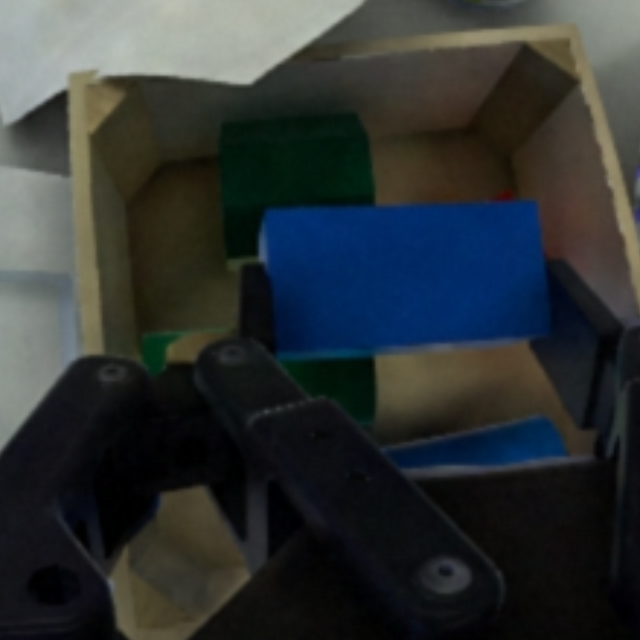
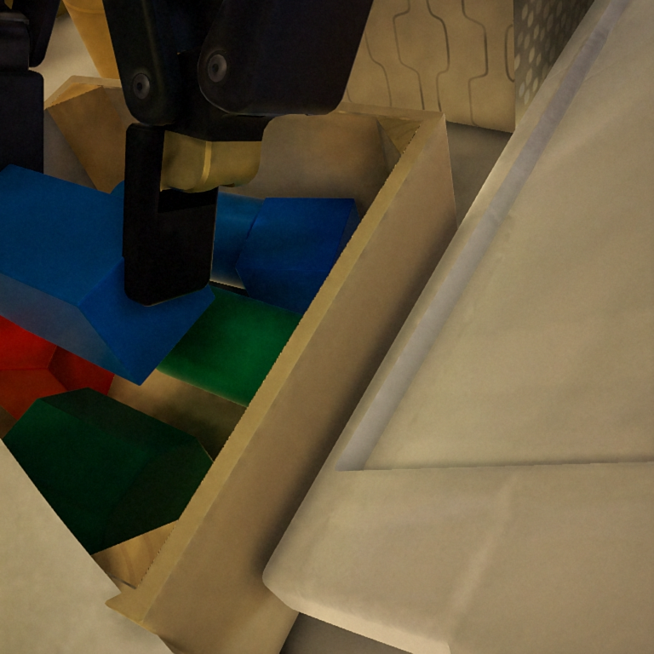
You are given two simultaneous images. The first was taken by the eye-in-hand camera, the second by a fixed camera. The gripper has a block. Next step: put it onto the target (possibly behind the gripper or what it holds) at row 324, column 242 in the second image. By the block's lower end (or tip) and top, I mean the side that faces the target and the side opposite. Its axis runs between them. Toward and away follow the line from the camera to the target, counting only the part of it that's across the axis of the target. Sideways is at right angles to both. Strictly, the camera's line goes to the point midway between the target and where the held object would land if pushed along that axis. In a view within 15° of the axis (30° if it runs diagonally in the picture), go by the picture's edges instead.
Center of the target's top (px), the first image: [259, 377]
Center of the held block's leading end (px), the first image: [384, 294]
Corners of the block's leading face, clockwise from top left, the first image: [258, 239], [493, 230], [504, 346], [262, 361]
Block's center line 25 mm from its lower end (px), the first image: [408, 277]
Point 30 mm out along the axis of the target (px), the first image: [263, 368]
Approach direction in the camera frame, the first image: [-0.01, 0.34, 0.94]
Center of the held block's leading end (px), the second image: [99, 306]
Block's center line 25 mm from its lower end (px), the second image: [48, 236]
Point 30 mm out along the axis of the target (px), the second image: [200, 245]
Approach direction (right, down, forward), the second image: [0.23, 0.60, 0.76]
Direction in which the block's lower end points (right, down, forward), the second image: [0.23, 0.62, 0.75]
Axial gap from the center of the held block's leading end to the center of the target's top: 1.36 cm
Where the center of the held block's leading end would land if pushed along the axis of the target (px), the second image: [123, 337]
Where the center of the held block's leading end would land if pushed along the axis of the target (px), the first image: [374, 303]
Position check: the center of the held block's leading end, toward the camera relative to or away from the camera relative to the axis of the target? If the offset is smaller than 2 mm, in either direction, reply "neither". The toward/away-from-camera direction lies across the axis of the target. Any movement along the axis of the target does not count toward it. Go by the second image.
Away
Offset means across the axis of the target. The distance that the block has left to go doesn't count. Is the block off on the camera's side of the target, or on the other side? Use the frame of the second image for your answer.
the other side
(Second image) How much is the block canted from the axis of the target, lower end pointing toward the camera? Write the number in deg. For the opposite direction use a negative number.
1
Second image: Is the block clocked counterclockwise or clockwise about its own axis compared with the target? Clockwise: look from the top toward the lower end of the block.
Clockwise
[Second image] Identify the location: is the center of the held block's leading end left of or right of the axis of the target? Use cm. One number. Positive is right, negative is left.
-2.83
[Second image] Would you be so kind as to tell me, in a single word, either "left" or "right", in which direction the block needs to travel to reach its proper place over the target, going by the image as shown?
right
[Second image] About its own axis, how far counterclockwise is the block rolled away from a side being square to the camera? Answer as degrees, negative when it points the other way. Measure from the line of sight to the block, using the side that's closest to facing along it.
20
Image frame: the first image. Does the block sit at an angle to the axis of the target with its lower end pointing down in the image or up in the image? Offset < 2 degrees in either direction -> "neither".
neither
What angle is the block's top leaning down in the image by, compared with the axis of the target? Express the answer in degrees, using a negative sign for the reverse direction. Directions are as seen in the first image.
1
